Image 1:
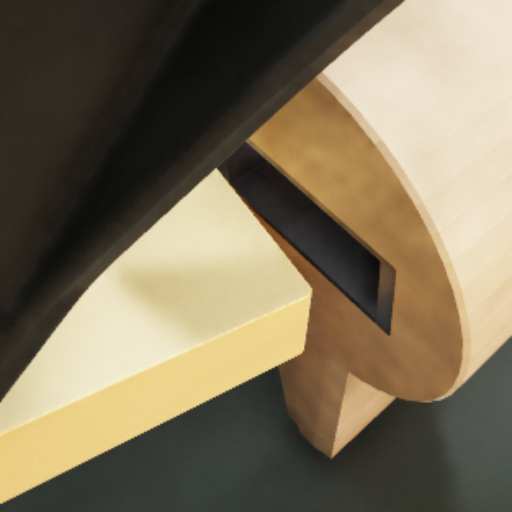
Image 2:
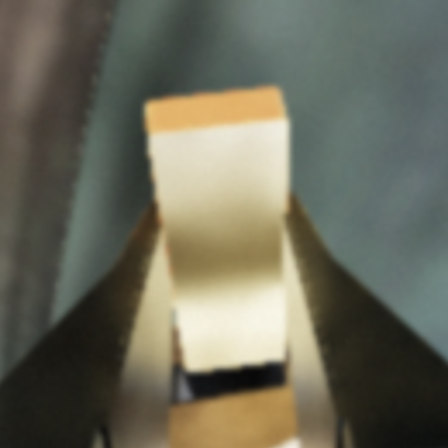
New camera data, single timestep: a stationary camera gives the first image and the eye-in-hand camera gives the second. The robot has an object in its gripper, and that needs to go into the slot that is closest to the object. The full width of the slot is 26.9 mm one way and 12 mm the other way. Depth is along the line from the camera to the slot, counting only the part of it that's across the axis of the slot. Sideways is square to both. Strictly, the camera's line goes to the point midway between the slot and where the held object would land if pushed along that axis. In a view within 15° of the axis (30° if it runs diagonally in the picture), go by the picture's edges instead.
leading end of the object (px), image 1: (257, 251)
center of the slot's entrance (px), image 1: (298, 219)
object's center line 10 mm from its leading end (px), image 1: (167, 287)
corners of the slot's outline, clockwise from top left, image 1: (221, 120), (380, 261), (376, 319), (229, 183)
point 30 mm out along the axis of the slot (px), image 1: (22, 407)
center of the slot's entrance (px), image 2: (231, 375)
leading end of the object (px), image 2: (233, 350)
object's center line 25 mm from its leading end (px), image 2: (228, 287)
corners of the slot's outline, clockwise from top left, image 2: (179, 365), (283, 348), (286, 384), (177, 401)
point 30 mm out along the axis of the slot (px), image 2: (200, 286)
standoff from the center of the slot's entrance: 4.4 mm
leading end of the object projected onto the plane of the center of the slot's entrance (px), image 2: (237, 362)
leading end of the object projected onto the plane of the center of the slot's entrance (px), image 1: (289, 229)

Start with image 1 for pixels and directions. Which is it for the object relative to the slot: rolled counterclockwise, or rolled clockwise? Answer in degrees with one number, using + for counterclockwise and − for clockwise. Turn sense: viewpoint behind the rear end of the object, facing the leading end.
5.3

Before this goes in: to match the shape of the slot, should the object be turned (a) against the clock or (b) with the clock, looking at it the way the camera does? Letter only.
b

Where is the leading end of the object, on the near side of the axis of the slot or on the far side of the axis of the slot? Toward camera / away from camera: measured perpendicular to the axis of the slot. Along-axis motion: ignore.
far side

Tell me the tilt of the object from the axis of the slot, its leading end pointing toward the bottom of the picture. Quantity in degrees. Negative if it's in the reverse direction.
13.6

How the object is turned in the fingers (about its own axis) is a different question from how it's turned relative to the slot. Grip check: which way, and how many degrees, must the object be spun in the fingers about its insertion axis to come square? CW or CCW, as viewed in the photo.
CW 5.9°

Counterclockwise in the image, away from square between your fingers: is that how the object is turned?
Yes
